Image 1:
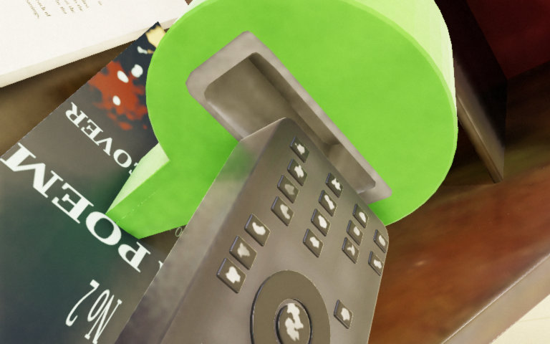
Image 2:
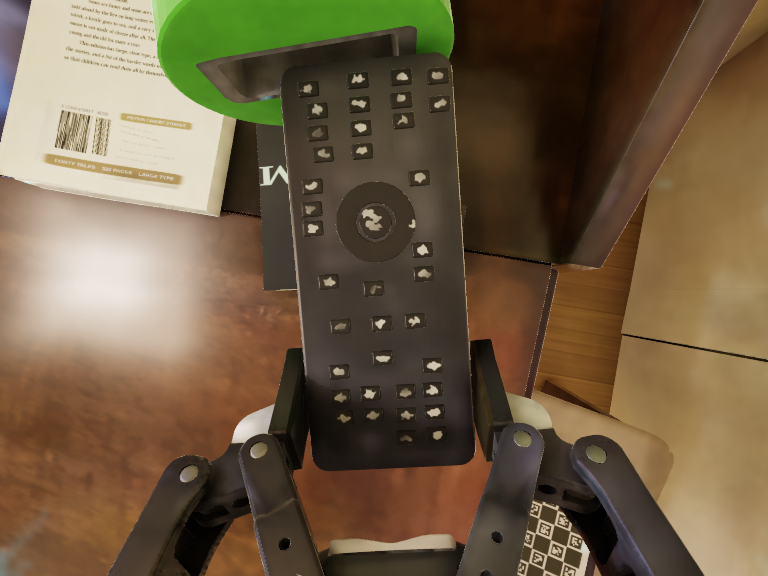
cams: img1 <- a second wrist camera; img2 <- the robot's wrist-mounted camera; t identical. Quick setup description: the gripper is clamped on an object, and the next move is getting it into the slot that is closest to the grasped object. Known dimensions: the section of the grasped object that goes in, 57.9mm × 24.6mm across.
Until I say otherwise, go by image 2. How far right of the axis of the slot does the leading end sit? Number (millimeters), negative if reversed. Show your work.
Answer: Leading end at [366, 72], slot at [314, 69]
Gap along the axis ≈ 2.4 mm
Pushed straight in, it lands at [365, 65]
Its miss has a component of 51.5 px right
Scale that way ≈ 2.84 px/mm
Offset = 51.5 / 2.84 = 18.1 mm
Answer: 18.1
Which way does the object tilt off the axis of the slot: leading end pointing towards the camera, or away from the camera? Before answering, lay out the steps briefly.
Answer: If it were straight, the object would be seen about 63° from end-on
It's seen about 67° from end-on
Its back end leans 67 - 63 = 4° away from the camera, so its leading end points towards the camera
Answer: towards
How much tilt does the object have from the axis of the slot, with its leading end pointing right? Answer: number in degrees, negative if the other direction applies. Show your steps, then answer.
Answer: Leading end at [366, 72]
50 mm back along its center line: [377, 213]
If it were straight, that would be at [385, 211]
The difference has a component of 8.6 px left
At about 2.79 px/mm, that's 8.6 / 2.79 = 3.1 mm
Its back end leans asin(3.1 / 50) = 4° that way, so its leading end points right
Answer: 4
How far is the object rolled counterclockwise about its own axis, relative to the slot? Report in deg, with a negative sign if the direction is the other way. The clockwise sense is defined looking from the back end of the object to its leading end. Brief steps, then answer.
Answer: Across its leading end, its midline runs from [292, 79] to [442, 64]
Matched to the slot, that would run from [291, 79] to [442, 64]
So it's rolled about 1° counterclockwise
Answer: 1
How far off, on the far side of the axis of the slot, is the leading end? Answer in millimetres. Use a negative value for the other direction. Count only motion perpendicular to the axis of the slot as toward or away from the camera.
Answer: 1.5
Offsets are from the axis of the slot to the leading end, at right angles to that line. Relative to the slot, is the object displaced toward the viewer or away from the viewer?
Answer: Away from the viewer
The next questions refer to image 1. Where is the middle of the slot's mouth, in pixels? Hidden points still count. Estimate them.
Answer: [291, 140]
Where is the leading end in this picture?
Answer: [317, 184]
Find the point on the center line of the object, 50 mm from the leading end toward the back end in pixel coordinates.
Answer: [265, 316]
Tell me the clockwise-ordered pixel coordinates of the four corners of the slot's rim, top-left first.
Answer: [197, 92], [258, 48], [379, 185], [315, 209]
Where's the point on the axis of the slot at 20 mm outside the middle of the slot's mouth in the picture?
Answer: [276, 185]
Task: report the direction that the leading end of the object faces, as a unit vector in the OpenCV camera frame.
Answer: [0.33, -0.67, 0.66]
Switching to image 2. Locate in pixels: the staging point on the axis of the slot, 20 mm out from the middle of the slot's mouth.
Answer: [321, 125]
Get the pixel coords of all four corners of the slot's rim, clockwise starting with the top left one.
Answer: [214, 63], [397, 32], [399, 74], [244, 99]
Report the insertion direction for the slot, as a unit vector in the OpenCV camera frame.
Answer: [-0.14, -0.99, 0.02]
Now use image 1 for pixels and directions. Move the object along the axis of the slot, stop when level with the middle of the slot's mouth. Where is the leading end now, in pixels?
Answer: [318, 179]
